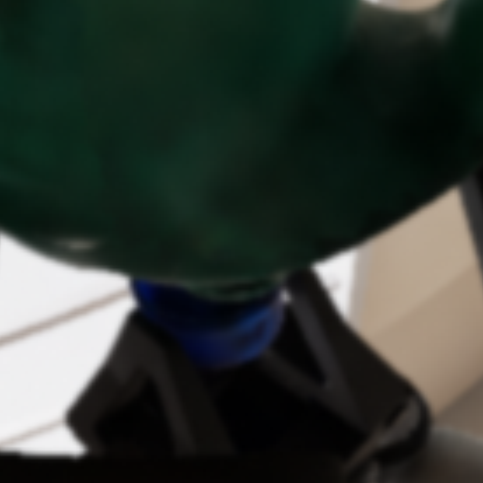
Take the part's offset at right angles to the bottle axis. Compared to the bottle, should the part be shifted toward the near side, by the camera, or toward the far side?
Toward the near side, 5.2 mm.

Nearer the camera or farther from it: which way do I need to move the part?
Nearer the camera.

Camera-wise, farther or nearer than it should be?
Farther

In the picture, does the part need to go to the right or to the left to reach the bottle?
It needs to go to the right.

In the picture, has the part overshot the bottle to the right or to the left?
It has overshot to the left.
